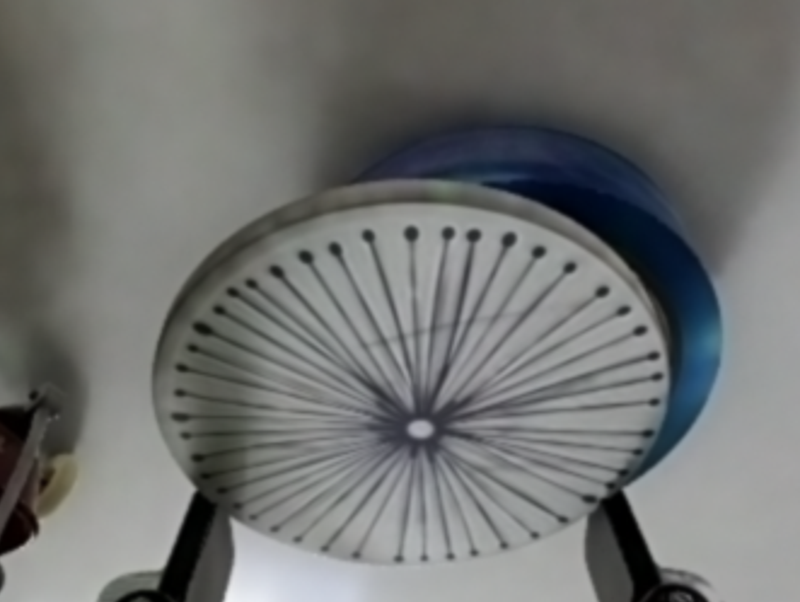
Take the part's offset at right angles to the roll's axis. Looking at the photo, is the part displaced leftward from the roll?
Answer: Yes
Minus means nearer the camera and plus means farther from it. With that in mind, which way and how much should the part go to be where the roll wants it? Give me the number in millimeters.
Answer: +6.9 mm
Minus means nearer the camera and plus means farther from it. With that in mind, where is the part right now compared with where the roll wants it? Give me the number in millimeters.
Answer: -6.9 mm
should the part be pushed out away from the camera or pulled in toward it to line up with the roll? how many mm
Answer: pushed out away from the camera, 6.9 mm
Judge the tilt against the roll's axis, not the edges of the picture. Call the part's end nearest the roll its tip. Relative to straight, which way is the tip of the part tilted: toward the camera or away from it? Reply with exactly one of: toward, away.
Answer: toward
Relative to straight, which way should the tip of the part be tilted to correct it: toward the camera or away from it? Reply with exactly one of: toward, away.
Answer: away
